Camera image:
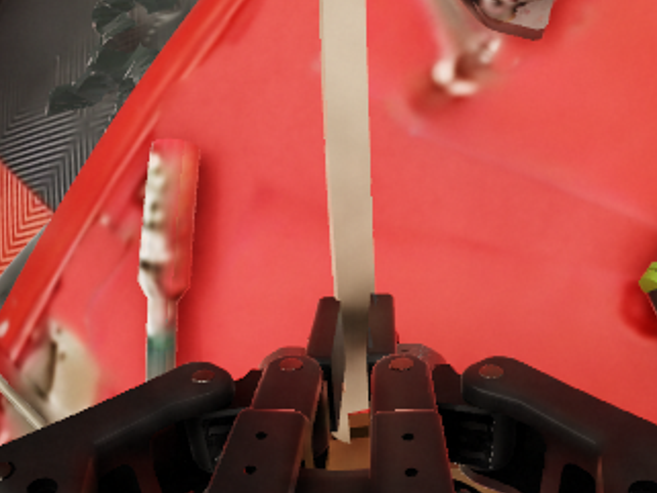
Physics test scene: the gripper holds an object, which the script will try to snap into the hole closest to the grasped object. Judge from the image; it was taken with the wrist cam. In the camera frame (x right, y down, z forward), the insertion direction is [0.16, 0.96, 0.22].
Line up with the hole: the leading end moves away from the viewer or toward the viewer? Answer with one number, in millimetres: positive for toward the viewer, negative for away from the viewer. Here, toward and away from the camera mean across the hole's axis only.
-3.0
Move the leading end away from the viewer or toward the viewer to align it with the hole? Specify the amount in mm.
3.0 mm away
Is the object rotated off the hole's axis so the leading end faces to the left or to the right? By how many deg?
8.1° left
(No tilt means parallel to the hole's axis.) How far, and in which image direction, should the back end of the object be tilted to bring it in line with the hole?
8.1° to the left
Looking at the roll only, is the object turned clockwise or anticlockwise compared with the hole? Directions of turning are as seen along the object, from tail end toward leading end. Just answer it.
anticlockwise
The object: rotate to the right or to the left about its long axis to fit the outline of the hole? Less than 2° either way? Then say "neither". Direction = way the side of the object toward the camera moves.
left
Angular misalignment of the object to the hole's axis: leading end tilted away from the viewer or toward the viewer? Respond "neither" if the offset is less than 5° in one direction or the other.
neither
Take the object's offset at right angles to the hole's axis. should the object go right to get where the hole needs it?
yes
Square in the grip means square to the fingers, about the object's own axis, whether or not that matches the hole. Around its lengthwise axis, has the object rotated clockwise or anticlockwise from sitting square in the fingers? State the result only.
anticlockwise
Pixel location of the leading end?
(364, 435)
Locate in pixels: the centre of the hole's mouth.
(368, 431)
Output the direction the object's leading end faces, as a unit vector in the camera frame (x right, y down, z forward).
[0.02, 0.98, 0.18]
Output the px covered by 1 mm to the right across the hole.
3.1
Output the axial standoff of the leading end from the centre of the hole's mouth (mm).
1.1
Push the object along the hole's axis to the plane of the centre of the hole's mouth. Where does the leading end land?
(365, 438)
